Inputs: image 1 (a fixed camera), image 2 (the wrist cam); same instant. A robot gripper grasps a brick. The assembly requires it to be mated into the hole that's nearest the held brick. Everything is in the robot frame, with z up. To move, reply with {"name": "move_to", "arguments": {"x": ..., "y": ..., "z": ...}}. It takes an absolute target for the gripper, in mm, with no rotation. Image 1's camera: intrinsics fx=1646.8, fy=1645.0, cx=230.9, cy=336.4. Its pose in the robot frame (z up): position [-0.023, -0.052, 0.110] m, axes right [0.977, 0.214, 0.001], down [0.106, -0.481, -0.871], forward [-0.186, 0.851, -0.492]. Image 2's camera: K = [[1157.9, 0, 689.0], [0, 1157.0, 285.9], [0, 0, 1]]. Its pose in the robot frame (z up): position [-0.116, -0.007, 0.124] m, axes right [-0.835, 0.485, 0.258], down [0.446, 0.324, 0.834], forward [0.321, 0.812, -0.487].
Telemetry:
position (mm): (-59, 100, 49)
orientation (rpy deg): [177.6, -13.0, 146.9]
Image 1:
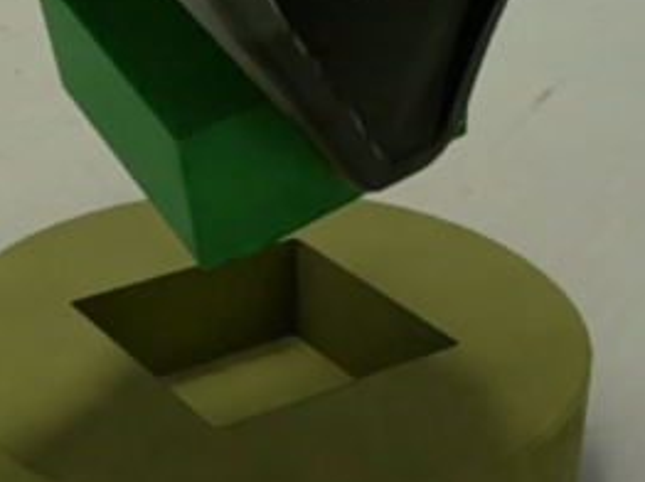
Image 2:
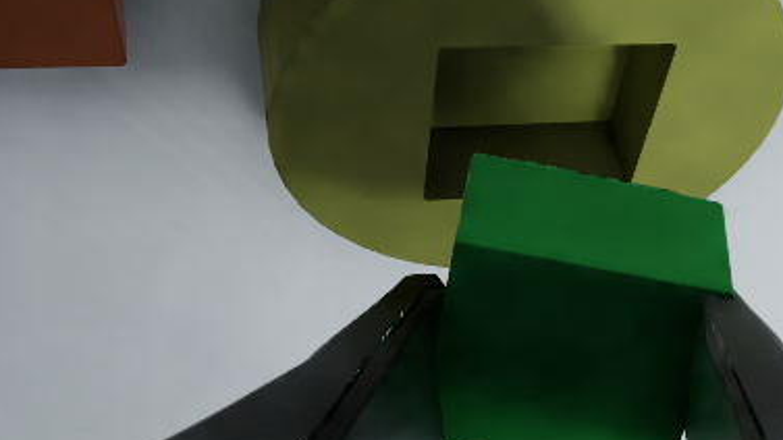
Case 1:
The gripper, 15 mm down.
{"name": "move_to", "arguments": {"x": -59, "y": 100, "z": 34}}
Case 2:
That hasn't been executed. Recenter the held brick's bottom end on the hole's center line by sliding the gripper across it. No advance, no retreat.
{"name": "move_to", "arguments": {"x": -59, "y": 100, "z": 49}}
